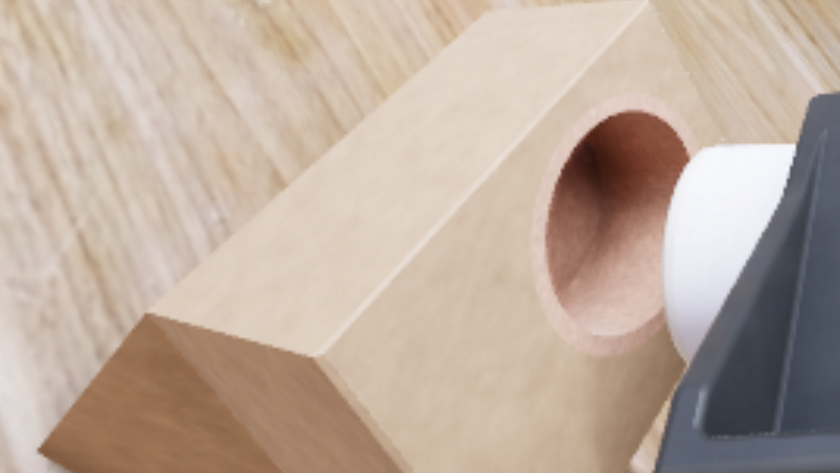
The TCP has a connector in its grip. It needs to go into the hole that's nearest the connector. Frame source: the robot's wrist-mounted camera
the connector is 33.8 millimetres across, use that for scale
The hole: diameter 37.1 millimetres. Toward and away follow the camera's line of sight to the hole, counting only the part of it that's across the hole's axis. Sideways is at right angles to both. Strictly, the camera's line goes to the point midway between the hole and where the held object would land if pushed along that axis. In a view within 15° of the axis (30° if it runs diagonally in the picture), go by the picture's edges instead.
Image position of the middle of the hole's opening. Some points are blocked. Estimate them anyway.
x=628, y=219
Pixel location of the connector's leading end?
x=707, y=253
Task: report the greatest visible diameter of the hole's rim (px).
228
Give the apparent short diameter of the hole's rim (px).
148
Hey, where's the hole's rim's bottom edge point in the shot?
x=609, y=336
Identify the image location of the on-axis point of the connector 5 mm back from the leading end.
x=735, y=254
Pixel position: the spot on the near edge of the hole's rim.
x=548, y=209
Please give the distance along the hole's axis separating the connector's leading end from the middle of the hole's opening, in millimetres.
19
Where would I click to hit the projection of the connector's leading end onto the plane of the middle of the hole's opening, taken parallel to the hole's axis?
x=626, y=244
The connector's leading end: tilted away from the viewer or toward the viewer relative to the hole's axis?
Toward
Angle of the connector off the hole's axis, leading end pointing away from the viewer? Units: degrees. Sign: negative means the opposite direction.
-15
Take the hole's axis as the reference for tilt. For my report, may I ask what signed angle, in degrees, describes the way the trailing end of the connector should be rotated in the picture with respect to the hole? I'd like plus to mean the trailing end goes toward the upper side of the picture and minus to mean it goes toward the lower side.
-5°
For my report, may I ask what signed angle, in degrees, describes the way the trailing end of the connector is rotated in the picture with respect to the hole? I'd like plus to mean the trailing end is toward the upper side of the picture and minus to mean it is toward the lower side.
+5°
